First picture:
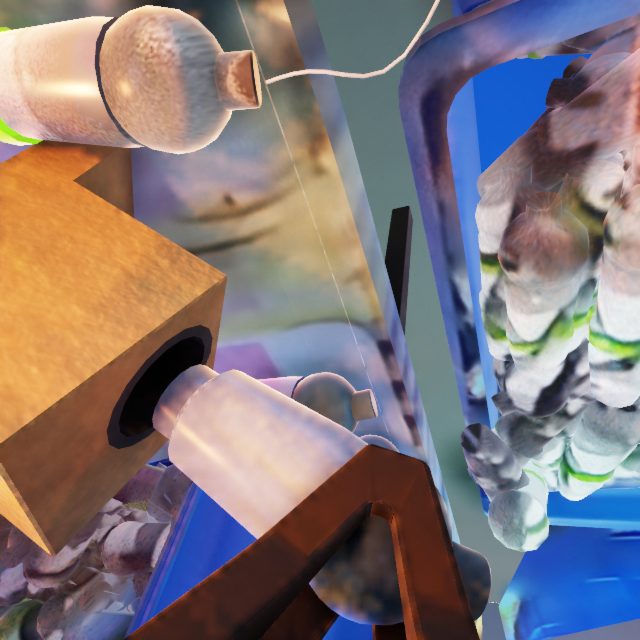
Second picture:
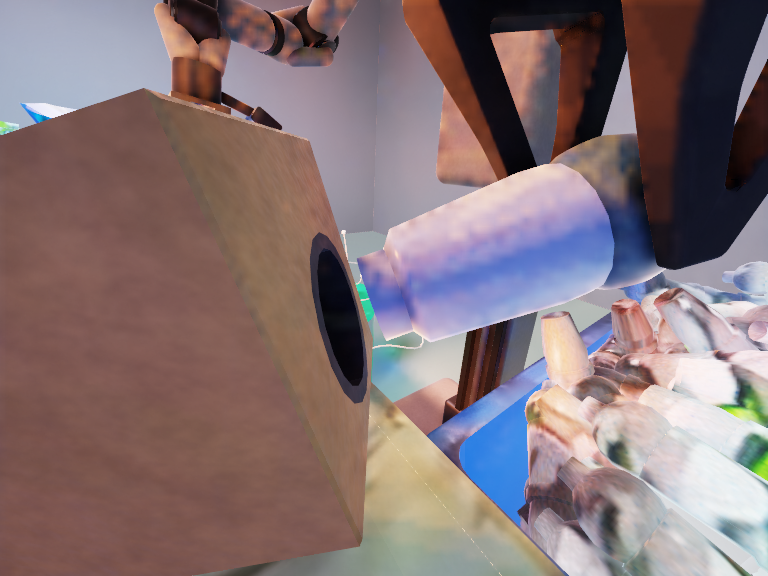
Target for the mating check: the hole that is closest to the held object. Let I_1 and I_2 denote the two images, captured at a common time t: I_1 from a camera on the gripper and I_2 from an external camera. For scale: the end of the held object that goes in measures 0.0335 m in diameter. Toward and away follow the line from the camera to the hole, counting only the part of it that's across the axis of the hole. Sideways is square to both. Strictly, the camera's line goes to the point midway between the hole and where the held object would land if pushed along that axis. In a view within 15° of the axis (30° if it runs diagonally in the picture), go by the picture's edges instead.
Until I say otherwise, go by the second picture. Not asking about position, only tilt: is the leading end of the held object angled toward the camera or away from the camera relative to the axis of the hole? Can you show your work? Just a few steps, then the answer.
Leading end at [371, 299]
50 mm back along its center line: [557, 231]
If it were straight, that would be at [573, 249]
The difference has a component of 8.9 px away from the camera
At about 2.03 px/mm, that's 8.9 / 2.03 = 4.4 mm
Its rear end leans asin(4.4 / 50) = 5° that way, so its leading end points toward the camera
Answer: toward

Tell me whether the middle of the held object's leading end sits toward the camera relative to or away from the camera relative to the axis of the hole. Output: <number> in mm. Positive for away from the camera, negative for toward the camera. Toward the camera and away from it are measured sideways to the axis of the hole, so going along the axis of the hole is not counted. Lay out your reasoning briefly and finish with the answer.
The second picture: leading end at [371, 299], hole at [343, 315]
The first picture: leading end at [183, 398], hole at [165, 386]
Let g be the gap along the axis, d the offset away from the second picture's camera, and s the offset downward in the second picture
s ≈ -2.3 mm
In the second picture it looks 7.8 mm out along the axis: 0.97 g + 0.23 d = 7.8
In the first picture it looks 0.0 mm across the axis (down is positive): -0.76 d - 0.65 s = 0.0
Solving: g = 7.6 mm, d = 2.0 mm
Answer: +2.0

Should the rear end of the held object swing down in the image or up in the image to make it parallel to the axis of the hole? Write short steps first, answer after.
Leading end at [371, 299]
50 mm back along its center line: [557, 231]
If it were straight, that would be at [573, 249]
The difference has a component of 22.0 px up in the image
At about 4.06 px/mm, that's 22.0 / 4.06 = 5.4 mm
Its rear end leans asin(5.4 / 50) = 6° that way, so its leading end points down in the image
Answer: down

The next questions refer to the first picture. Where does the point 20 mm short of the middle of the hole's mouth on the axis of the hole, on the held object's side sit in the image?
[220, 423]

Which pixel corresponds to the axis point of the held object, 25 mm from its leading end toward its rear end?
[251, 446]

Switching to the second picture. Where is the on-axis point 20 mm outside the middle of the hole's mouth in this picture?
[422, 296]

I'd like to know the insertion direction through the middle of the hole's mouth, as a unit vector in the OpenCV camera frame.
[-0.97, 0.24, 0.09]

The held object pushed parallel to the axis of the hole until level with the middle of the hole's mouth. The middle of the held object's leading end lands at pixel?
[343, 306]

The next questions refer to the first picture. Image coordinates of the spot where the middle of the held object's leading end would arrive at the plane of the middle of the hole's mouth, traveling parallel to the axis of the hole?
[162, 383]

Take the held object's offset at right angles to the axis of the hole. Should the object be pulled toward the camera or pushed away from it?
pushed
